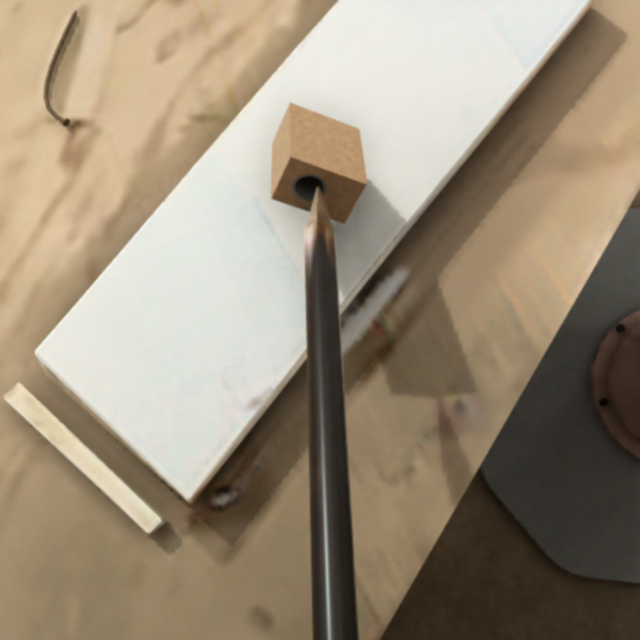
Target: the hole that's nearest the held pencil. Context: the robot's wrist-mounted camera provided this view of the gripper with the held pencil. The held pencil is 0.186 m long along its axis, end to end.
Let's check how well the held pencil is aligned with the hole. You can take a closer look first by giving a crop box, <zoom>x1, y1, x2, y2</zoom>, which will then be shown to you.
<zoom>260, 160, 390, 290</zoom>
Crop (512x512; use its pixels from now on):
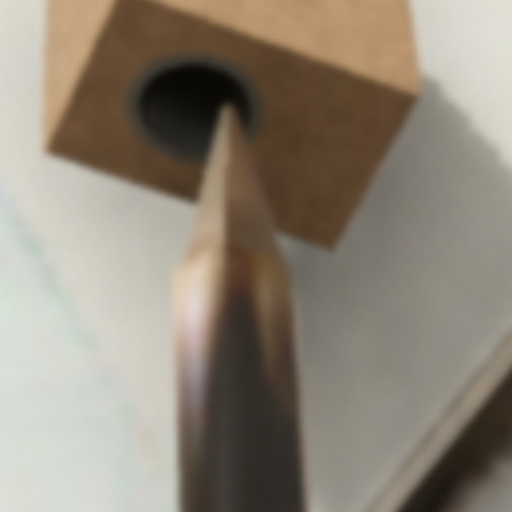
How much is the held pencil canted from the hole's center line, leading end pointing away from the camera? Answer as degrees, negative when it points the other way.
-10.9
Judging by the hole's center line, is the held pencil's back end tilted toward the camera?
No
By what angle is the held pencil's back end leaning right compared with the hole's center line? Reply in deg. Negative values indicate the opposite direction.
-0.6
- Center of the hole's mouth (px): (194, 109)
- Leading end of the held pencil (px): (229, 108)
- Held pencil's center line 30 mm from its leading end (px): (243, 478)
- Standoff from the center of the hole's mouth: 0.3 mm
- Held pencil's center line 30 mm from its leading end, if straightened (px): (245, 406)
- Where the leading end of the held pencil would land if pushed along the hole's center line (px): (228, 106)
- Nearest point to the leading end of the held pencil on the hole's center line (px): (194, 111)
